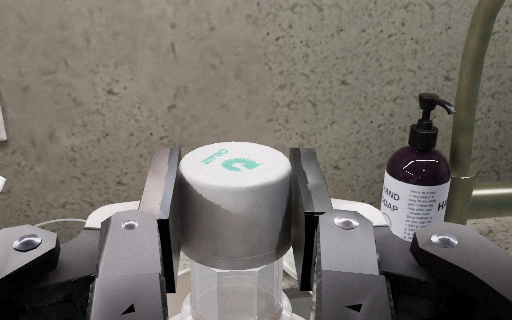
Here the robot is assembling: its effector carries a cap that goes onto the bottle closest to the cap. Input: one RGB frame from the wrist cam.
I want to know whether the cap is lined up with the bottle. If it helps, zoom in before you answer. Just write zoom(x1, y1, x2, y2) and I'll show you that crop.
zoom(150, 110, 350, 310)
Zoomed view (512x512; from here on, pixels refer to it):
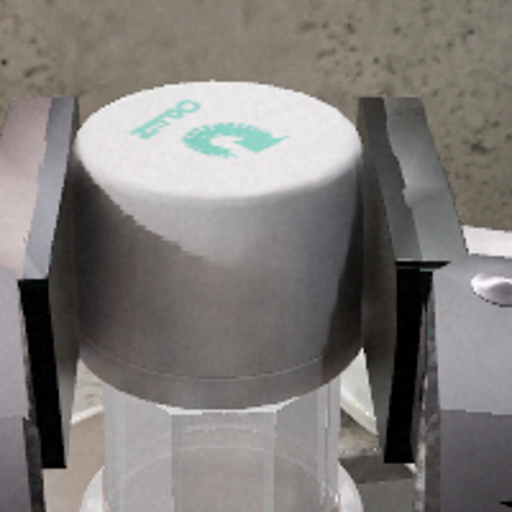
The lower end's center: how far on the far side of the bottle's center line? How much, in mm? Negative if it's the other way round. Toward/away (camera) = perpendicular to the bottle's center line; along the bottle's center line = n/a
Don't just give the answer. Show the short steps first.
Lower end at (218, 323), bottle at (221, 344)
Gap along the axis ≈ 1.1 mm
Pushed straight on, it lands at (218, 331)
Its miss has a component of 12.4 px further from the camera
Scale that way ≈ 4.97 px/mm
Offset = 12.4 / 4.97 = 2.5 mm
Answer: 2.5
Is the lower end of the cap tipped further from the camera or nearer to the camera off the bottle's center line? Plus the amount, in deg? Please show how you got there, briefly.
Lower end at (218, 323)
20 mm back along its center line: (217, 160)
If it were straight, that would be at (218, 159)
The difference has a component of 1.2 px nearer to the camera
At about 4.09 px/mm, that's 1.2 / 4.09 = 0.3 mm
Its top leans asin(0.3 / 20) = 1° that way, so its lower end points further from the camera
Answer: further, 1°
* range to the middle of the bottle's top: 15.0 cm
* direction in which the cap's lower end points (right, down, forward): [-0.01, 0.91, 0.42]
